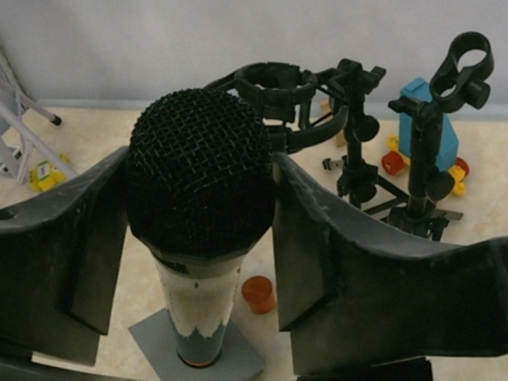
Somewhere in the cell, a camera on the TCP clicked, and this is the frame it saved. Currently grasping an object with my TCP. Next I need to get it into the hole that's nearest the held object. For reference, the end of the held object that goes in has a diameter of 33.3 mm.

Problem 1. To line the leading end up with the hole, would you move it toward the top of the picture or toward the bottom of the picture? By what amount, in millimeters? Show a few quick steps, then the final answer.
Leading end at (198, 347), hole at (199, 347)
Gap along the axis ≈ 10.0 mm
Pushed straight in, it lands at (198, 349)
Its miss has a component of 1.9 px toward the bottom of the picture
Scale that way ≈ 1.15 px/mm
Offset = 1.9 / 1.15 = 1.7 mm
Answer: 1.7 mm up
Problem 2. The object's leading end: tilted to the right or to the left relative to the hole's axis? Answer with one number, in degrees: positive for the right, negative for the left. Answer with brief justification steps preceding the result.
Leading end at (198, 347)
50 mm back along its center line: (198, 330)
If it were straight, that would be at (197, 334)
The difference has a component of 0.9 px to the right
At about 1.51 px/mm, that's 0.9 / 1.51 = 0.6 mm
Its tail end leans asin(0.6 / 50) = 1° that way, so its leading end points to the left
Answer: -1
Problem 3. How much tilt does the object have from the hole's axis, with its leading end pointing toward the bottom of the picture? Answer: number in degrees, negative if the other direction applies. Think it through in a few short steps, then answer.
Leading end at (198, 347)
50 mm back along its center line: (198, 330)
If it were straight, that would be at (197, 334)
The difference has a component of 4.2 px toward the top of the picture
At about 1.38 px/mm, that's 4.2 / 1.38 = 3.0 mm
Its tail end leans asin(3.0 / 50) = 3° that way, so its leading end points toward the bottom of the picture
Answer: +3
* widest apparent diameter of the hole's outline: 47 px
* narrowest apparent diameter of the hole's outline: 43 px
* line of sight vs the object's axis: 14°
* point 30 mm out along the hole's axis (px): (199, 340)
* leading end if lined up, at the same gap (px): (199, 345)
